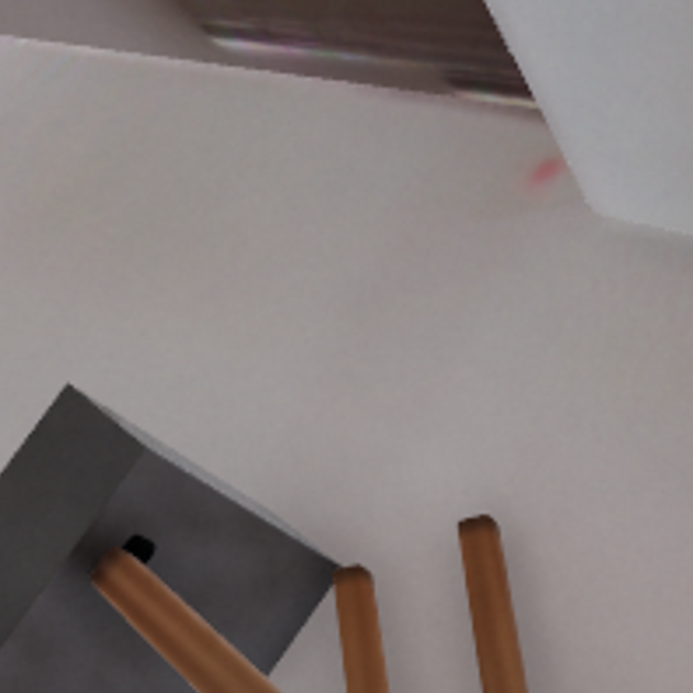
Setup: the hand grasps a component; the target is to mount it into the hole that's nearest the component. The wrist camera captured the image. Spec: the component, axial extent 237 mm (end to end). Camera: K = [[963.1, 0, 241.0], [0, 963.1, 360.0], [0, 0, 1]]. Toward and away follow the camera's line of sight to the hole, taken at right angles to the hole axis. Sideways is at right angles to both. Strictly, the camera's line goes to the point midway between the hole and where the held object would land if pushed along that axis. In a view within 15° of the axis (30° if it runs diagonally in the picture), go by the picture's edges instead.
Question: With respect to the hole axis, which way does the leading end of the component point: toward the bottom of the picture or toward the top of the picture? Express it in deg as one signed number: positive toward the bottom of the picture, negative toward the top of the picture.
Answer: 0.8
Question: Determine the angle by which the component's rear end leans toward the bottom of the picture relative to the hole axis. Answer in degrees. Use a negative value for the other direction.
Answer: -0.8
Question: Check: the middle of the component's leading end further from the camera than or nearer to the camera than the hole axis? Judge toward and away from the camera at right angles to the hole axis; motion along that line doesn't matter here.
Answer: nearer
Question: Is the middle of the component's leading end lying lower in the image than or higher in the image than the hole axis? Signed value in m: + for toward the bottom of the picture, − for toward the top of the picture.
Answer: 0.0036
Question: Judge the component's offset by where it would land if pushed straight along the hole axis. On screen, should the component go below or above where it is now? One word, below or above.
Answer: above
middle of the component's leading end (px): (111, 567)
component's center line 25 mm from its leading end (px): (199, 653)
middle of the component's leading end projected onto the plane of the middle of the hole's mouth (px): (107, 563)
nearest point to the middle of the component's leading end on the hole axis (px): (136, 561)
